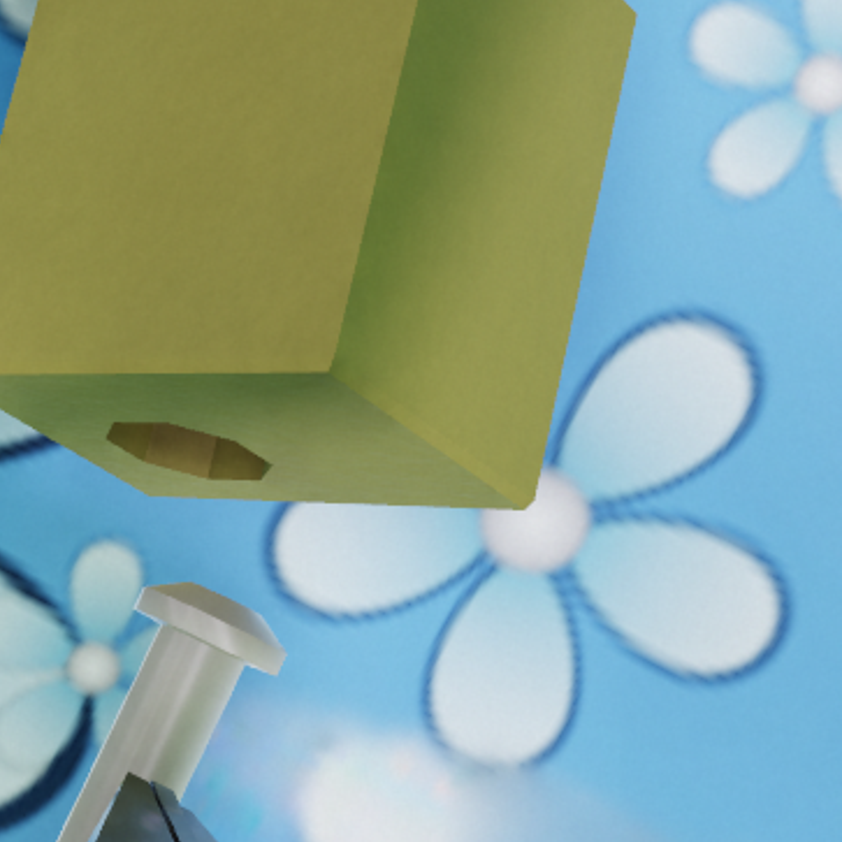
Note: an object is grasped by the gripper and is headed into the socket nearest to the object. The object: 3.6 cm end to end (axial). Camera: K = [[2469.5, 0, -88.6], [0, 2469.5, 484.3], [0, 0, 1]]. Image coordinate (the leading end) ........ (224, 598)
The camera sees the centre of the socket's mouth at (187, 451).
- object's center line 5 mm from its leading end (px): (182, 687)
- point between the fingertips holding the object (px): (120, 812)
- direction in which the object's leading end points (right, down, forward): [0.44, -0.90, 0.03]
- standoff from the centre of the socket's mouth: 7 mm
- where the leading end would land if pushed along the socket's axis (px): (257, 463)

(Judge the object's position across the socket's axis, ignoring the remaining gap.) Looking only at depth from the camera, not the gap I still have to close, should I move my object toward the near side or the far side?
Toward the far side.

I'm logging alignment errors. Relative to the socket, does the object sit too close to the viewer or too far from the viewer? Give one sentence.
It sits too close to the viewer.

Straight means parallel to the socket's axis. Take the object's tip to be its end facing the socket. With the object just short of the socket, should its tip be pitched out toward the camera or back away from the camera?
Back away from the camera

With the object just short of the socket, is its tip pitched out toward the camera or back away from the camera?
Out toward the camera
